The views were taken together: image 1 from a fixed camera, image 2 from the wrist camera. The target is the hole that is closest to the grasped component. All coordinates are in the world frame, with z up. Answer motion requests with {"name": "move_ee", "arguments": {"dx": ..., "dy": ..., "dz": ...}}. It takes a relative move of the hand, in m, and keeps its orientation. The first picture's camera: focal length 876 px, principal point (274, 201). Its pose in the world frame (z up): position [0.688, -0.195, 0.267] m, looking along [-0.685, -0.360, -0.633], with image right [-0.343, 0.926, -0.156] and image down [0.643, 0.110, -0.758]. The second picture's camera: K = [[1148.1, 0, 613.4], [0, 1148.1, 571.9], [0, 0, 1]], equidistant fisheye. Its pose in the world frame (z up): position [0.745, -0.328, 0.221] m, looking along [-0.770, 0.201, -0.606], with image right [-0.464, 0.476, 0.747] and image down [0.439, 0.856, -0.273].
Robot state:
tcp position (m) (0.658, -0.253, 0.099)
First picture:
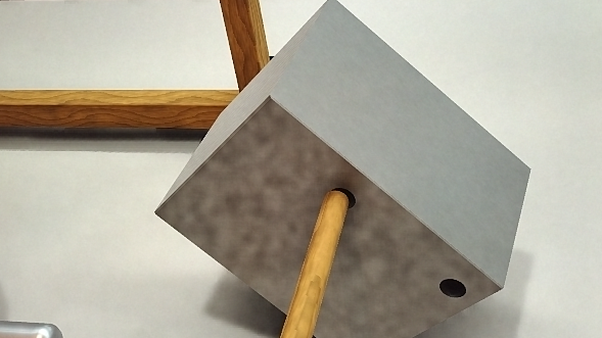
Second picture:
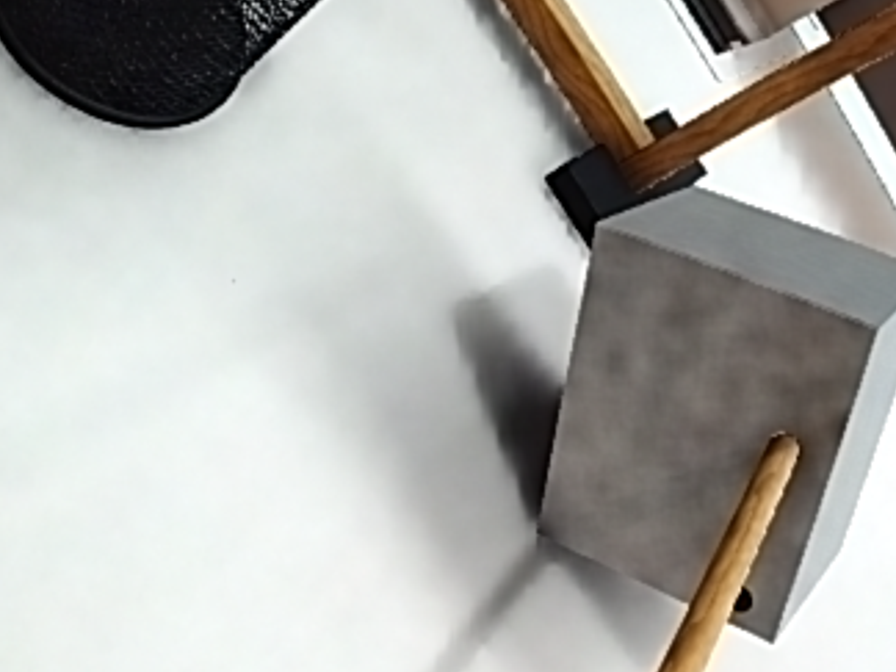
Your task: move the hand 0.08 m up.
{"name": "move_ee", "arguments": {"dx": 0.000, "dy": 0.000, "dz": 0.080}}
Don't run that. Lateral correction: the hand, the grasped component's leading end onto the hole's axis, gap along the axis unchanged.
{"name": "move_ee", "arguments": {"dx": 0.000, "dy": 0.001, "dz": -0.001}}
